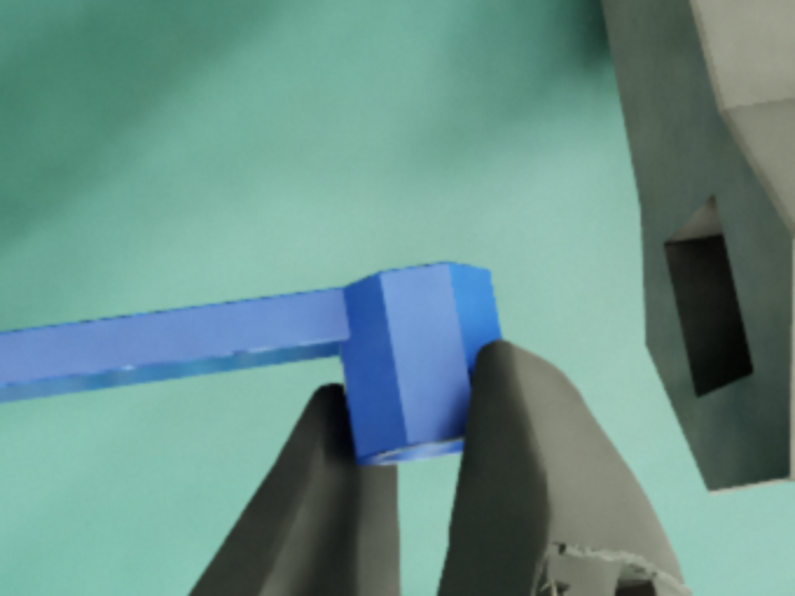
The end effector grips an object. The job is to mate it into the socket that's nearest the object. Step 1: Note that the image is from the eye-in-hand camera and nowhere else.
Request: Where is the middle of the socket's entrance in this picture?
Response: (704, 302)
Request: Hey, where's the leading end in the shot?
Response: (499, 356)
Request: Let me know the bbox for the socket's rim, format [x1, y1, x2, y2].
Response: [663, 193, 754, 398]
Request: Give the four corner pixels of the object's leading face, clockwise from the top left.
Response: (490, 263), (522, 432), (507, 443), (478, 288)
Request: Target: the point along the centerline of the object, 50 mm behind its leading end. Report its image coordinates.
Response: (61, 423)
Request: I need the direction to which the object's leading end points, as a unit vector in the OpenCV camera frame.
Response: [0.99, -0.15, 0.06]
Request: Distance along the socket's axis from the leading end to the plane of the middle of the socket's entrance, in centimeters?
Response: 2.45 cm
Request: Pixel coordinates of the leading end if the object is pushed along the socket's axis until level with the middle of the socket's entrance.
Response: (706, 322)
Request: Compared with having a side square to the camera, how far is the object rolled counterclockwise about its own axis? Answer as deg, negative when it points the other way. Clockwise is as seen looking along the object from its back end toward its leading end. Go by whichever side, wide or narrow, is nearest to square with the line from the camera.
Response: 10
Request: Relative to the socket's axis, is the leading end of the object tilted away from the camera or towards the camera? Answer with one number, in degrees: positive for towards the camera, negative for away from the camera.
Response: -1
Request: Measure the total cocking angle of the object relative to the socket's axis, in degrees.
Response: 1 degree
